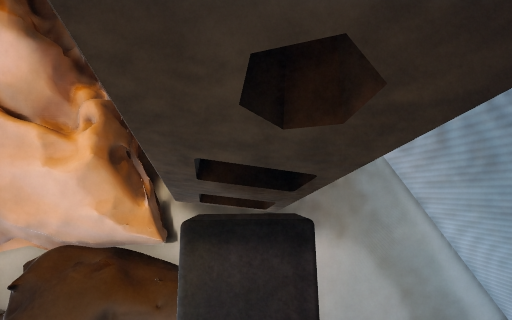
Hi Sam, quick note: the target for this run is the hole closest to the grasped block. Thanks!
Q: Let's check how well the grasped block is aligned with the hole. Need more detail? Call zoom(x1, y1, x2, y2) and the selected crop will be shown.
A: zoom(120, 60, 380, 320)
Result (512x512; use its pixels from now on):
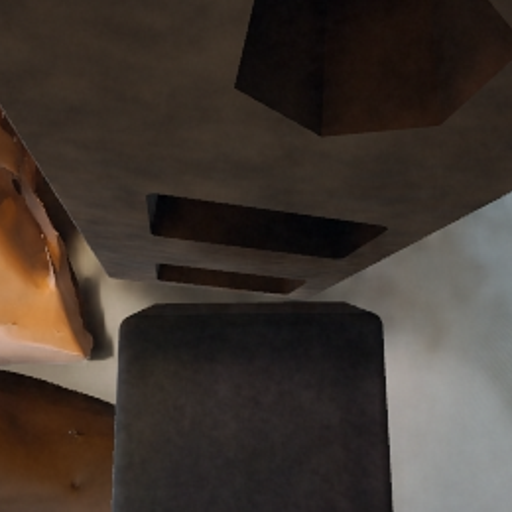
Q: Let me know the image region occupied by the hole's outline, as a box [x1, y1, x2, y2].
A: [145, 191, 392, 260]
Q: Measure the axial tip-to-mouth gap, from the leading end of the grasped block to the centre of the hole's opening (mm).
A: 17
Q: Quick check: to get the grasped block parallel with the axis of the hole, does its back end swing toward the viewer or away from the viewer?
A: Toward
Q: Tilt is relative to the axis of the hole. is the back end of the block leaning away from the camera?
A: yes
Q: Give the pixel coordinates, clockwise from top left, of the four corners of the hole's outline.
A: (145, 191), (392, 227), (341, 260), (151, 235)
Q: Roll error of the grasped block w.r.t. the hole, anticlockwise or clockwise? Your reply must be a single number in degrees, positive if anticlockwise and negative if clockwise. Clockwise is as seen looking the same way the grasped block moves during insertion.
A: 7.9
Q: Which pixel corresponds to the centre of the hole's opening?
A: (260, 231)
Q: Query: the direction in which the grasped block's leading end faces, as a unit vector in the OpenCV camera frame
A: [-0.01, -0.99, 0.15]
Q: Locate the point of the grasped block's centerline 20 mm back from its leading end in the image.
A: (252, 405)
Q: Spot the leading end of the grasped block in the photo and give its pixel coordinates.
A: (251, 306)
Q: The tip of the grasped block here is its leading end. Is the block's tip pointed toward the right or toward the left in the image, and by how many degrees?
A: Toward the left, 5.4°
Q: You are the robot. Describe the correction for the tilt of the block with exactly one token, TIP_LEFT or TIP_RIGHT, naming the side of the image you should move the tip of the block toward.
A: TIP_RIGHT
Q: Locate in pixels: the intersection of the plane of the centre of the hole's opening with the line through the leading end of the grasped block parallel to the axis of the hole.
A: (258, 229)
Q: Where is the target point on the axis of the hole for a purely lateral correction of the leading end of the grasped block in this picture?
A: (253, 307)
